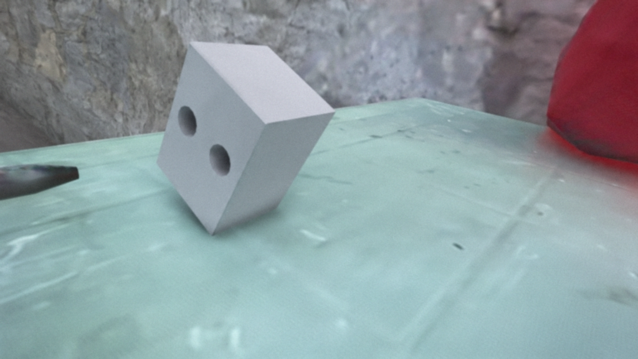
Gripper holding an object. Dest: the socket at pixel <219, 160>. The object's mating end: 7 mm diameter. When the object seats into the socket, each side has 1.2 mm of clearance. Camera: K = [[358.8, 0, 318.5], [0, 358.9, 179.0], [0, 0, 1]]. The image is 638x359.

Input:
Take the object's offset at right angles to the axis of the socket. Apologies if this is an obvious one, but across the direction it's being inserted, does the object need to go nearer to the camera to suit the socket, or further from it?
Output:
nearer
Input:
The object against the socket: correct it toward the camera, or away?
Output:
toward the camera
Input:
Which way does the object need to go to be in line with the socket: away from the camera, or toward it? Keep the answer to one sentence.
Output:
It needs to go toward the camera.
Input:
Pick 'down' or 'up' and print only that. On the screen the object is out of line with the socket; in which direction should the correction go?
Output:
down
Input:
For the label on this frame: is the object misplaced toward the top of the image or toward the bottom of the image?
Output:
Top
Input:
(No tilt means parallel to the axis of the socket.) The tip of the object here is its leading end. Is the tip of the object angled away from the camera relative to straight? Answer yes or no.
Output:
no
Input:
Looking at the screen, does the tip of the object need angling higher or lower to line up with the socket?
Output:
Higher
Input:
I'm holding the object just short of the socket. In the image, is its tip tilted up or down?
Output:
Down
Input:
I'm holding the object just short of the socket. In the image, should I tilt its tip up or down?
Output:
Up
